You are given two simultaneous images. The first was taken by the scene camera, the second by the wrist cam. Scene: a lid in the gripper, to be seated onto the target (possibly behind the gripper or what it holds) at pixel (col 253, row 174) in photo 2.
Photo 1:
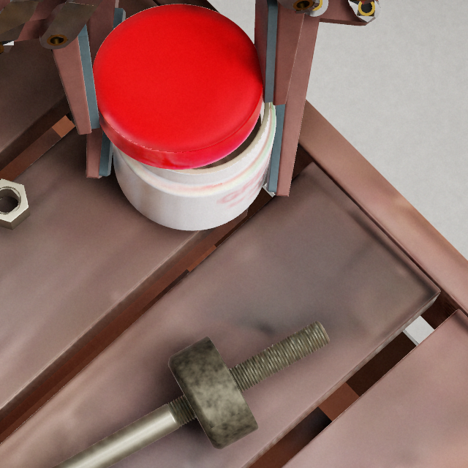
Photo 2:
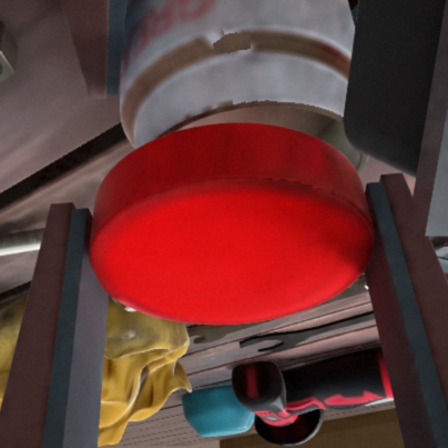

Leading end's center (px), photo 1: x=178, y=95
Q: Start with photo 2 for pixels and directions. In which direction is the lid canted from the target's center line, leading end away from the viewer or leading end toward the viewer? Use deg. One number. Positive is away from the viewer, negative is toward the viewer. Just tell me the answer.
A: 9
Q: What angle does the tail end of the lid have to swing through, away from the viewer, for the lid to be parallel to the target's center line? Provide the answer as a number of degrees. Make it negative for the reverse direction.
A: 9
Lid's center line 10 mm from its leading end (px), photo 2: x=233, y=255
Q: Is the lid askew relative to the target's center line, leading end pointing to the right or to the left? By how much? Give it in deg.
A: Right, 1°
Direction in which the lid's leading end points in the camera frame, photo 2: [-0.08, -0.80, 0.59]
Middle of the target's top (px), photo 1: x=195, y=102
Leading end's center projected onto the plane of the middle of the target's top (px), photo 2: x=226, y=177
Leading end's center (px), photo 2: x=230, y=214
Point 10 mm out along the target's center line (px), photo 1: x=195, y=92
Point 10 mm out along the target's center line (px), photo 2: x=258, y=215
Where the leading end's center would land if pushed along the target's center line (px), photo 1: x=177, y=105
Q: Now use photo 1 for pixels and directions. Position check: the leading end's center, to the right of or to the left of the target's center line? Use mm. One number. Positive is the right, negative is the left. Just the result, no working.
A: -6
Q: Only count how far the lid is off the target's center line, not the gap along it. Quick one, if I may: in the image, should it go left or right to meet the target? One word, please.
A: right
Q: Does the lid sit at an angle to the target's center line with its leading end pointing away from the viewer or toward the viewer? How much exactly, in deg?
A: Toward, 8°
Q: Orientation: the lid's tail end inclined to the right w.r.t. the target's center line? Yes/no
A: No
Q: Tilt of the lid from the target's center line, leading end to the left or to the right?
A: Right
